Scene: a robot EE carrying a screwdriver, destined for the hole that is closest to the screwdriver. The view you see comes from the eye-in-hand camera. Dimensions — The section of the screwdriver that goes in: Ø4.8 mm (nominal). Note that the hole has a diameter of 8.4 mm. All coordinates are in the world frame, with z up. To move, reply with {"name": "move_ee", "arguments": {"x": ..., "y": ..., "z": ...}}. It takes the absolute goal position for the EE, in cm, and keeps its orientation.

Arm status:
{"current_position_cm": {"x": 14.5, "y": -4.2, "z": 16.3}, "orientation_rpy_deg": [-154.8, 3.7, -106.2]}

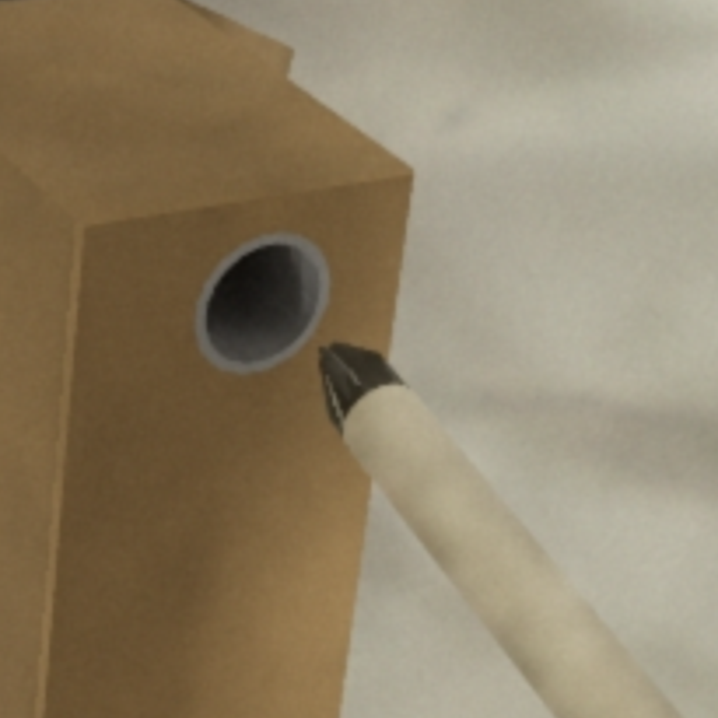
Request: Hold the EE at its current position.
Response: {"name": "move_ee", "arguments": {"x": 14.5, "y": -4.2, "z": 16.3}}
